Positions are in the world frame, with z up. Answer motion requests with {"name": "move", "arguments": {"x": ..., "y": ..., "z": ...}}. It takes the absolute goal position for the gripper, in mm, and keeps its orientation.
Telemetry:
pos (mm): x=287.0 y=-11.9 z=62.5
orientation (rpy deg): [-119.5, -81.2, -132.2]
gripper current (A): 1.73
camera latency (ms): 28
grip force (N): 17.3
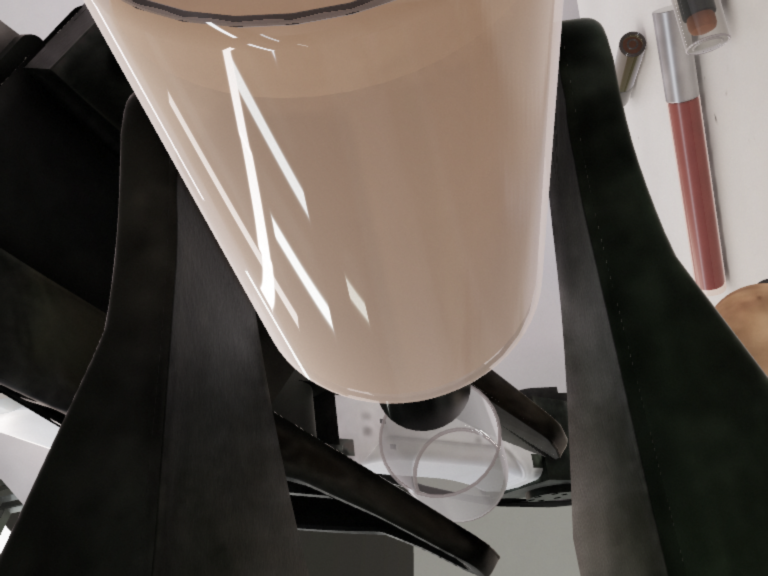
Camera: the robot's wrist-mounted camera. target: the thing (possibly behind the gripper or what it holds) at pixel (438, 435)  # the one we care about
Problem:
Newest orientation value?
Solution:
[-119.5, -81.2, -132.2]
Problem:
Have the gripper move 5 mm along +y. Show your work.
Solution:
Now at x=287.0 y=-11.9 z=62.5
Move by x=0.0 y=5.0 z=0.0
x: 287.0 + 0.0 = 287.0
y: -11.9 + 5.0 = -6.9
z: 62.5 + 0.0 = 62.5
Answer: {"name": "move", "arguments": {"x": 287.0, "y": -6.9, "z": 62.5}}
